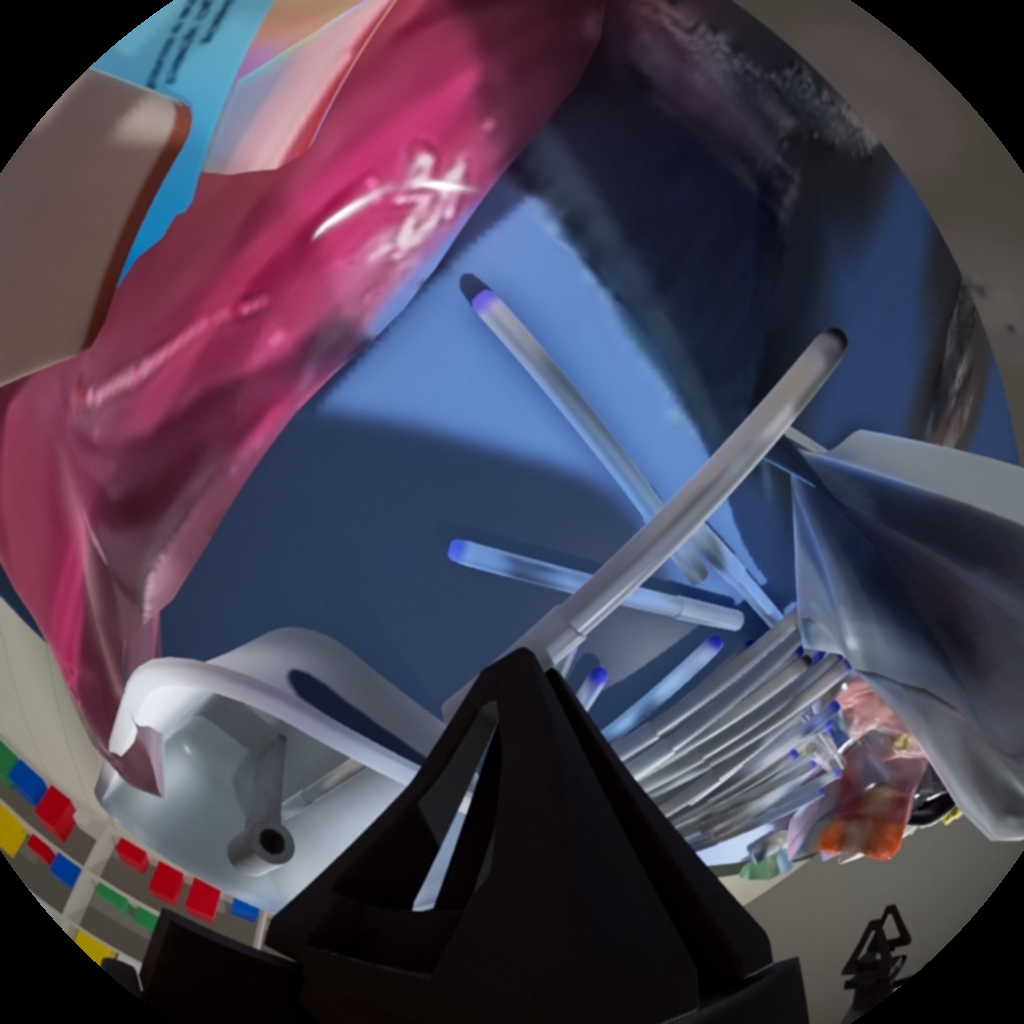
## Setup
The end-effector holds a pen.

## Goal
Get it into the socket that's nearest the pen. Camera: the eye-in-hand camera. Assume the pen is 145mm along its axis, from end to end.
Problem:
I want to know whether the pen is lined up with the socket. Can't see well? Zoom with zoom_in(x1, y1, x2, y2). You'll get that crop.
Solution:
zoom_in(220, 540, 660, 980)
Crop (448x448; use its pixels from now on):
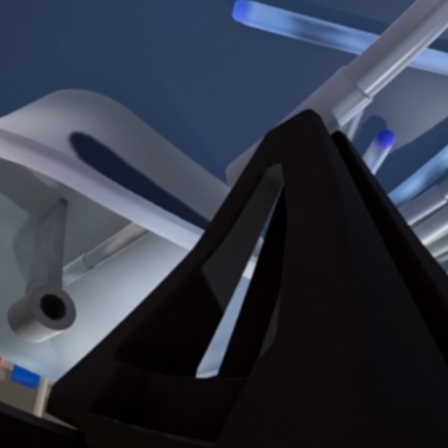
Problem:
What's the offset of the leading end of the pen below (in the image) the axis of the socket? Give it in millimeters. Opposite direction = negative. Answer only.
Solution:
5
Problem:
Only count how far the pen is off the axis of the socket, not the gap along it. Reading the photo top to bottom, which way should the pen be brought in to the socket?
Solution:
Toward the top
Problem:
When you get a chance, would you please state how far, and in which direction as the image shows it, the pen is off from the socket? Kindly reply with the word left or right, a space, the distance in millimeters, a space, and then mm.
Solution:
left 2 mm
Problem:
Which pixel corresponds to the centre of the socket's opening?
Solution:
(53, 307)
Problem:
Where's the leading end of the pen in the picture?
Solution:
(236, 183)
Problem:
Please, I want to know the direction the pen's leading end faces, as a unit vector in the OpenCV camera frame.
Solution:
[-0.70, 0.70, 0.14]
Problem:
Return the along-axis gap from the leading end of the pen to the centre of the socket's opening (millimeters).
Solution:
129
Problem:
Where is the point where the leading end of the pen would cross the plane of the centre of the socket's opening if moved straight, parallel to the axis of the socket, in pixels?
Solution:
(45, 311)
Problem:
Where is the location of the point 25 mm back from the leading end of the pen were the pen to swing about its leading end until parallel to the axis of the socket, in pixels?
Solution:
(305, 129)
